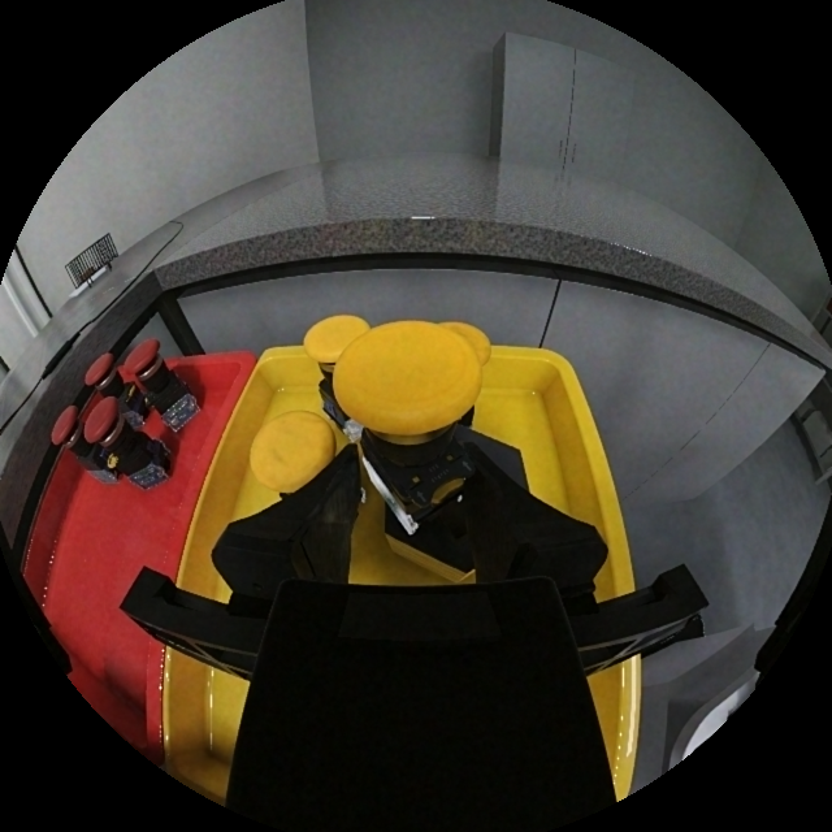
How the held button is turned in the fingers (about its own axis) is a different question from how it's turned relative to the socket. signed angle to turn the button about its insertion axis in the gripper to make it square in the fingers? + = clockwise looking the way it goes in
+34°

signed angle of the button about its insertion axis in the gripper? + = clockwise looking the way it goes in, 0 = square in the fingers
-34°

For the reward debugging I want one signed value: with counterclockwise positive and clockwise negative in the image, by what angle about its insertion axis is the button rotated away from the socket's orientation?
3°

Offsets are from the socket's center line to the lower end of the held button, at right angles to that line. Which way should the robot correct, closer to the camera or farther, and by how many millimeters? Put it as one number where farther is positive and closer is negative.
+4.5 mm

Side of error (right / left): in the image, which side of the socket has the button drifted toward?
Left

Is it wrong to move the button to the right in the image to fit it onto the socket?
No
